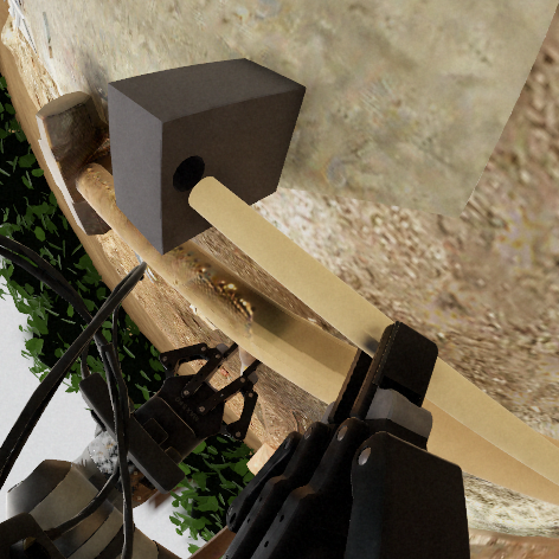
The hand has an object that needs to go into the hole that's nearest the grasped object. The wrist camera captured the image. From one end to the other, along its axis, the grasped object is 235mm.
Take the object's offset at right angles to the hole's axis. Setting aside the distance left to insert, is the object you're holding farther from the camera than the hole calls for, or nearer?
Farther
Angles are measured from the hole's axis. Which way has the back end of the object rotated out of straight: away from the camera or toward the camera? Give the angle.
Away from the camera, 13°
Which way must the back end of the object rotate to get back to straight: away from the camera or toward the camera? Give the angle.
Toward the camera, 13°
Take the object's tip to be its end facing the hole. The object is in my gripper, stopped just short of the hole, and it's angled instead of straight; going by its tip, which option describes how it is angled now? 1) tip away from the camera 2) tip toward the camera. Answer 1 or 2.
2
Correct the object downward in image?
No
